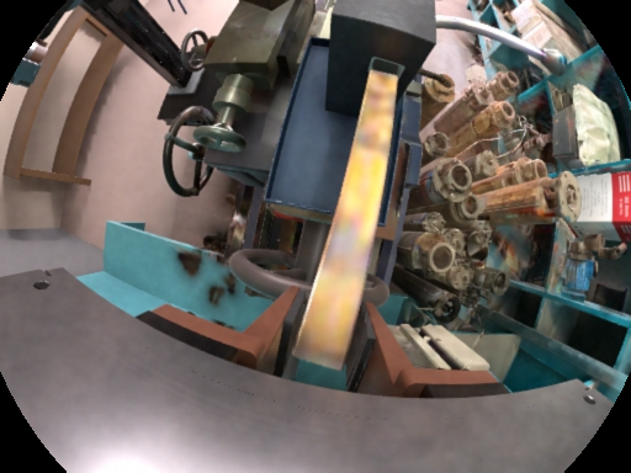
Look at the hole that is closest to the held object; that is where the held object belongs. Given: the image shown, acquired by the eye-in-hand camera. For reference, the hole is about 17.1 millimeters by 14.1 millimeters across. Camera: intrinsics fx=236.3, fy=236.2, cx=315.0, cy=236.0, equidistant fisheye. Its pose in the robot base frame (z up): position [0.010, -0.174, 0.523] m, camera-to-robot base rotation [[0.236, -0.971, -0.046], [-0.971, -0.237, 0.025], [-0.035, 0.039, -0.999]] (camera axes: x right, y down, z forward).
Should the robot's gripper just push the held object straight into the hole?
No. Swing the held object's back end 8° away from the camera, pivoting on its leading end. Roll it 5° clockwise, as seen from its back end. Move the held object 1 mm right and 4 mm away from the camera. Then push it straight in.

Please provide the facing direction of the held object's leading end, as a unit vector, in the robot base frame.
[0.99, -0.01, -0.14]

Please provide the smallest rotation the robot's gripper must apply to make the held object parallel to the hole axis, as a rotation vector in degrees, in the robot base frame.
[0, -8, 1]

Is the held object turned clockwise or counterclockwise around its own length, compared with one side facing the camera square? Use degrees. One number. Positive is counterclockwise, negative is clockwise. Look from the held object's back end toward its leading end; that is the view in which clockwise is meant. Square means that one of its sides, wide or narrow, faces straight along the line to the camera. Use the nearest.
-3

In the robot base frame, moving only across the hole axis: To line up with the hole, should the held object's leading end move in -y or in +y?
-y

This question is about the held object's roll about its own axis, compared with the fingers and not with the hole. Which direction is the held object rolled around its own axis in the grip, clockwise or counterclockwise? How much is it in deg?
Counterclockwise, 1°
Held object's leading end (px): (382, 79)
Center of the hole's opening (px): (385, 69)
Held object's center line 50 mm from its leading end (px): (368, 151)
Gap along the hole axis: 12 mm
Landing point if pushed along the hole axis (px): (384, 64)
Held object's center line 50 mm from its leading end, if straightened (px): (367, 157)
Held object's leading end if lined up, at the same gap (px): (383, 83)
